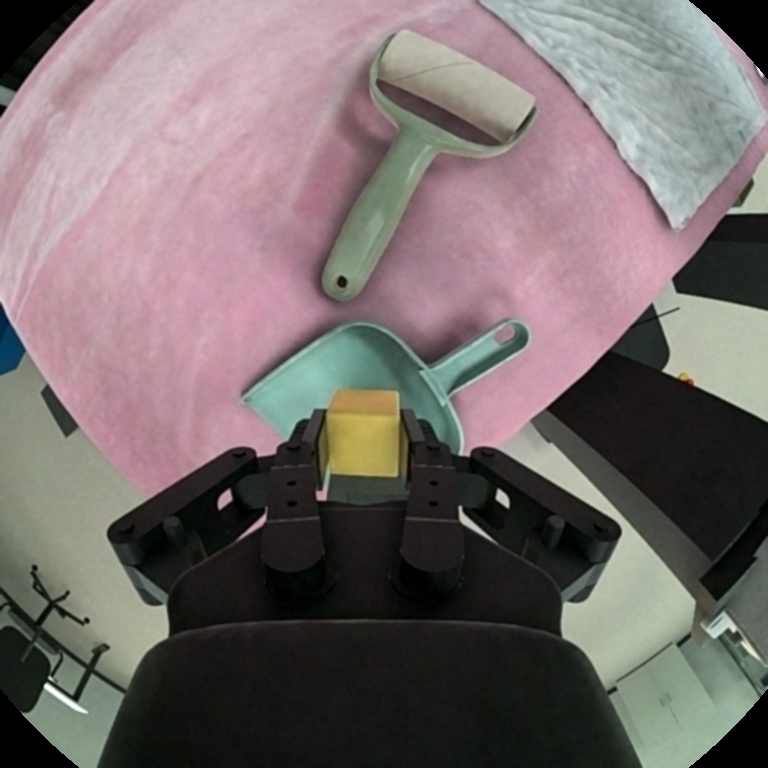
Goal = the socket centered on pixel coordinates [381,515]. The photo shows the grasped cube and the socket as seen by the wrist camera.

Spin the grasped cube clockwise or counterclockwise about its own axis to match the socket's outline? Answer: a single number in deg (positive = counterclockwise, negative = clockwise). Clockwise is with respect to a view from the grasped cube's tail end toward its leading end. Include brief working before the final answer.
Across its leading end, its midline runs from (334, 457) to (397, 460)
Matched to the socket, that would run from (334, 459) to (397, 458)
So it's rolled about 5° clockwise
Final answer: 5
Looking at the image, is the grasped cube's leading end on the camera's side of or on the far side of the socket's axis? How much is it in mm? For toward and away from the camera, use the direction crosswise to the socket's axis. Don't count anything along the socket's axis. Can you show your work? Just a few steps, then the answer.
Leading end at (365, 459), socket at (381, 515)
Gap along the axis ≈ 19.2 mm
Pushed straight in, it lands at (365, 490)
Its miss has a component of 25.1 px away from the camera
Scale that way ≈ 1.2 px/mm
Offset = 25.1 / 1.2 = 20.9 mm
Final answer: Far side, 20.9 mm
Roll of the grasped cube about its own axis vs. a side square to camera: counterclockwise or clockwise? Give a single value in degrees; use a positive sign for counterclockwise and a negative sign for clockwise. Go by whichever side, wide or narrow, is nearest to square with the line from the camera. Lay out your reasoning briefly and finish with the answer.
Across its leading end, its midline runs from (334, 457) to (397, 460)
Square to the camera, that would run from (334, 459) to (397, 458)
So it's rolled about 4° clockwise
Final answer: -4
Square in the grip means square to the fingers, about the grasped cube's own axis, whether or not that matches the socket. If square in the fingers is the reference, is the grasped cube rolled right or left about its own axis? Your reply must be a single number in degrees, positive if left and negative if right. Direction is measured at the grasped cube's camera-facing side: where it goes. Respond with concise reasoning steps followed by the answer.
Across its leading end, its midline runs from (334, 457) to (397, 460)
Square in the fingers, that would run from (334, 459) to (397, 458)
So it's rolled about 4° left
Final answer: 4
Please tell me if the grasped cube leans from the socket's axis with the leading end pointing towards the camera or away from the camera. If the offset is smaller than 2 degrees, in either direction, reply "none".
none
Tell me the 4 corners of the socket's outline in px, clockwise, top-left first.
(346, 493), (412, 493), (422, 539), (343, 540)
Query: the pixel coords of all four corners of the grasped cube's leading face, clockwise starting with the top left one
(339, 442), (397, 444), (398, 478), (328, 475)
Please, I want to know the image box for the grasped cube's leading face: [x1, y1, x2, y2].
[328, 442, 398, 478]
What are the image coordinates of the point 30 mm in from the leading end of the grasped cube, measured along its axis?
(365, 403)
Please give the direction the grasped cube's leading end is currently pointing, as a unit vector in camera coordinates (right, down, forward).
[-0.02, 0.95, 0.30]
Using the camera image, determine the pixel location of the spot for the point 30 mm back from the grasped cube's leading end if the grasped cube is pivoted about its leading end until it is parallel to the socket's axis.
(366, 403)
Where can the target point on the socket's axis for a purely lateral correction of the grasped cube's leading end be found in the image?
(382, 482)
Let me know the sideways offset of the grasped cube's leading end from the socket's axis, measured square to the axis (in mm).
22.3 mm
